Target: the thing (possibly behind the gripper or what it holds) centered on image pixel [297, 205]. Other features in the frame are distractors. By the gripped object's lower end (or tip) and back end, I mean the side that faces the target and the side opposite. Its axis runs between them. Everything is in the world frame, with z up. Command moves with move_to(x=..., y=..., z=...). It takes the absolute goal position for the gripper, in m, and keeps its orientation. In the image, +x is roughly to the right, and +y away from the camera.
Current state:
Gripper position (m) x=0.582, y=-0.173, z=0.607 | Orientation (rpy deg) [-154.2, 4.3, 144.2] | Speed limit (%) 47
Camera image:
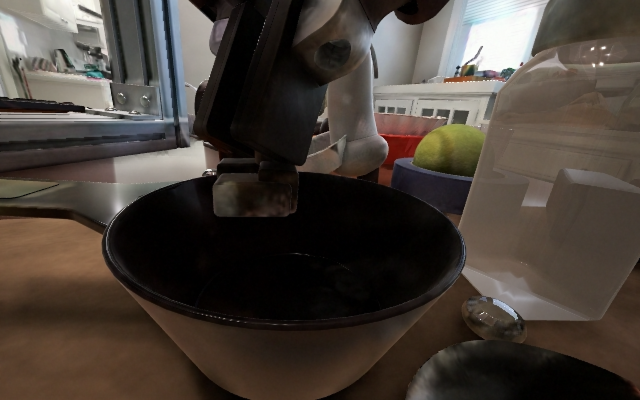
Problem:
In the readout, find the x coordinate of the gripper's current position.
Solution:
0.582 m
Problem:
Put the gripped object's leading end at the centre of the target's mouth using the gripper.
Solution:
move_to(x=0.597, y=-0.180, z=0.606)
